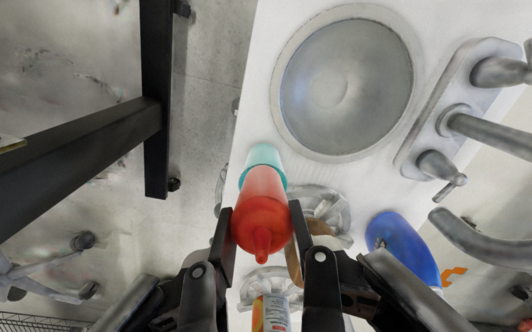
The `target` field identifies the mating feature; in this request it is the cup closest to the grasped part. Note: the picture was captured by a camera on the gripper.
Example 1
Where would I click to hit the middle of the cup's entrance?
(263, 186)

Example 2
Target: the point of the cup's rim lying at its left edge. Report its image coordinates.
(239, 185)

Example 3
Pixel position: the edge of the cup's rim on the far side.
(262, 205)

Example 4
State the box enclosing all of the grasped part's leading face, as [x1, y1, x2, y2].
[244, 164, 280, 199]

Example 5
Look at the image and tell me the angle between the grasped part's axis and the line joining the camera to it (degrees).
16.6°

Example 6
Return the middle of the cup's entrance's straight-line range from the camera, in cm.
20.9 cm

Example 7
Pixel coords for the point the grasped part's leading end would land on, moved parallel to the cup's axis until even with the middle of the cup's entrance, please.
(262, 178)

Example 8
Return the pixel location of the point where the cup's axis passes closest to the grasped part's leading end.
(263, 190)

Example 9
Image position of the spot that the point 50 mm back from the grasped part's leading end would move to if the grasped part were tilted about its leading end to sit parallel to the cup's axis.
(261, 218)

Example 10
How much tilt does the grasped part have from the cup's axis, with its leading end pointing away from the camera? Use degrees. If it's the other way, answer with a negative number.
15.2

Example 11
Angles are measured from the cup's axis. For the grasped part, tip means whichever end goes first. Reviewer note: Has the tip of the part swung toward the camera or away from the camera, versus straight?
The tip has swung 15.2° away from the camera.

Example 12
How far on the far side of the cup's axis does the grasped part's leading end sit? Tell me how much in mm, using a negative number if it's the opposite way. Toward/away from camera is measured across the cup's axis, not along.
-8.5

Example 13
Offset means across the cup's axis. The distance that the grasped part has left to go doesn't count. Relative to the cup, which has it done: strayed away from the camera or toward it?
toward
